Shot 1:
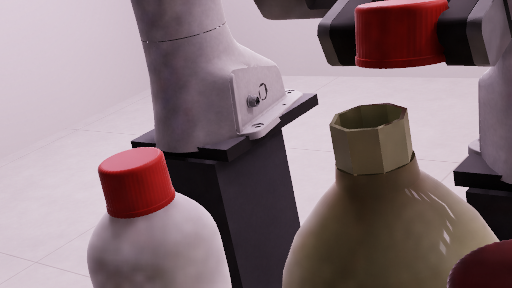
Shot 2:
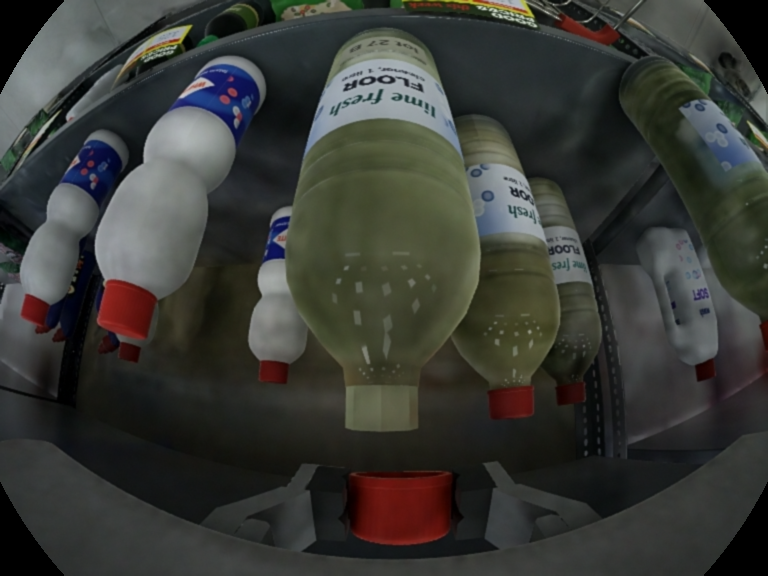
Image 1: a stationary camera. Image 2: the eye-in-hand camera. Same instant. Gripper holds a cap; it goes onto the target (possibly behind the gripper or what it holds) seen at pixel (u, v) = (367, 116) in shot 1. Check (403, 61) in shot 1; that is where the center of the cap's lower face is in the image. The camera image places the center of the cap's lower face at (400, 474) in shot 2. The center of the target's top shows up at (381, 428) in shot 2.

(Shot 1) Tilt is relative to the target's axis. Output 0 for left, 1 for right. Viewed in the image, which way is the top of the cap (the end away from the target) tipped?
1

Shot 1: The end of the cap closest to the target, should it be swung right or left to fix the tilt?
It should be swung right.

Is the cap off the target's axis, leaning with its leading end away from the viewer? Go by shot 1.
no

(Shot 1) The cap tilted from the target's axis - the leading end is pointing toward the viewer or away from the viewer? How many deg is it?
7.4° toward

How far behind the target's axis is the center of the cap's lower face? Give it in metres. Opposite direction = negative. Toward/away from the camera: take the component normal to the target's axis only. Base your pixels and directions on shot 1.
0.0101

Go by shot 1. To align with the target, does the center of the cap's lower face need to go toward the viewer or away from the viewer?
toward
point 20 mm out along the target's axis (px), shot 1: (358, 56)
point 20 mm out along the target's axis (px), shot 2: (381, 482)
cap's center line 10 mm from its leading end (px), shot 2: (400, 505)
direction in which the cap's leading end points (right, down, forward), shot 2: [0.01, -0.85, 0.53]
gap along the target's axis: 0.0134 m
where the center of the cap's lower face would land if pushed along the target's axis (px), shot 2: (400, 432)
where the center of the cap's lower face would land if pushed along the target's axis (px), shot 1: (408, 100)

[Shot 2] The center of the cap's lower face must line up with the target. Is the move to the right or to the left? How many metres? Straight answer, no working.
0.0062 m left

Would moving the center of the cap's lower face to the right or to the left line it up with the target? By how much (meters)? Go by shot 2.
0.0062 m left
